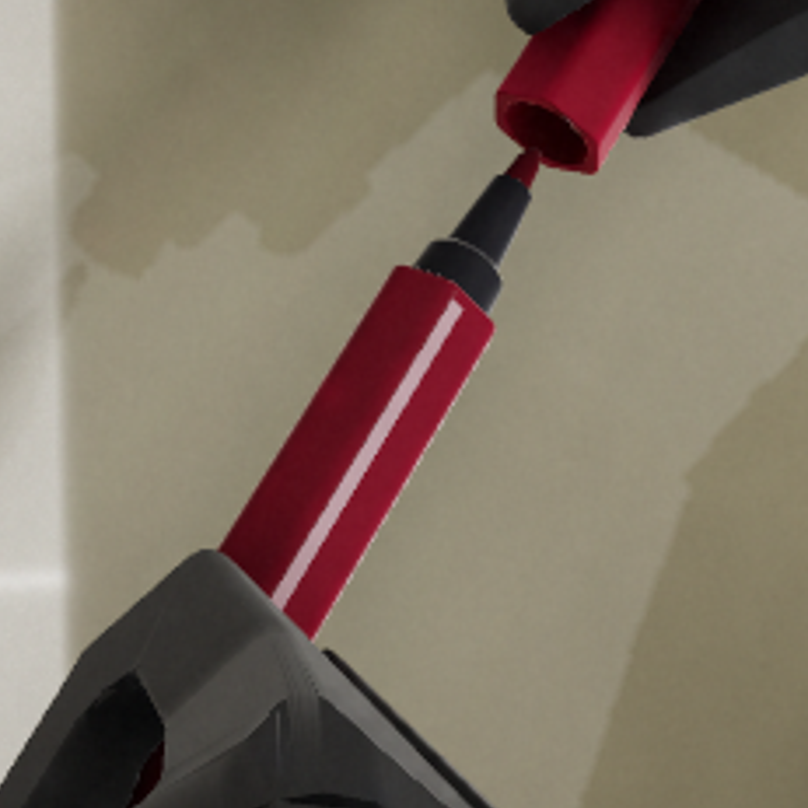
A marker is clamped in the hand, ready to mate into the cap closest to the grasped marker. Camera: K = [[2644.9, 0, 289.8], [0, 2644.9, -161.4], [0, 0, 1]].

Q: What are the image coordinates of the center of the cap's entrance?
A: (545, 134)

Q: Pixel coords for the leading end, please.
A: (537, 147)

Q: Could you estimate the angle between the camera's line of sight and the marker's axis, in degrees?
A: 62

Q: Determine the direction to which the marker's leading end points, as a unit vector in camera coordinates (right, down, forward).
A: [0.51, -0.69, 0.51]

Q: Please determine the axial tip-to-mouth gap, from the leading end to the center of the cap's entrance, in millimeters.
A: 2

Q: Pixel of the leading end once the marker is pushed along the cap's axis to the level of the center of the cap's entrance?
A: (550, 126)

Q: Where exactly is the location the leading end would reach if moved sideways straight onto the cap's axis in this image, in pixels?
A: (532, 154)

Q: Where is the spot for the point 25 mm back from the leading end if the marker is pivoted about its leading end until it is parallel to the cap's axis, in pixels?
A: (394, 375)

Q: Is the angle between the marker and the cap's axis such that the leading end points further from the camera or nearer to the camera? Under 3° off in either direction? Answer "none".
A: none

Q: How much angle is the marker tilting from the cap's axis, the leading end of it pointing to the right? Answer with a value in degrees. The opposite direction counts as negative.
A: -1

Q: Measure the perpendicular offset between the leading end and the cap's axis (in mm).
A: 2
